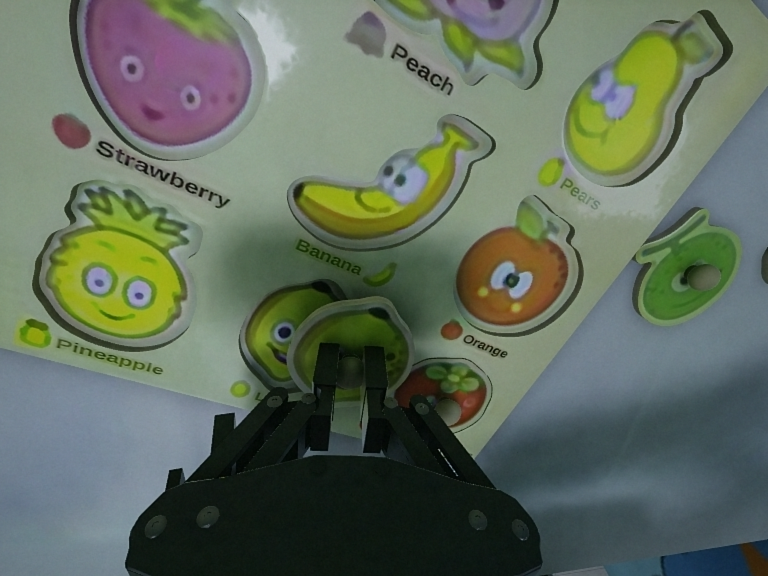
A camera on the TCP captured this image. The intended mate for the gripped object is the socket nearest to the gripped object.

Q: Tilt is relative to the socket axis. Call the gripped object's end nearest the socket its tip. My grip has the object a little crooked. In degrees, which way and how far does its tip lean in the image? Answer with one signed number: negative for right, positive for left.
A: -6.5°
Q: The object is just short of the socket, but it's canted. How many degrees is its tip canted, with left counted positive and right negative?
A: -6.5°
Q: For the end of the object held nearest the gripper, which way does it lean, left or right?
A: left
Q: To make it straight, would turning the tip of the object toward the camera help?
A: No
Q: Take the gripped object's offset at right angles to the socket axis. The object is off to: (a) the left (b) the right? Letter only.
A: b
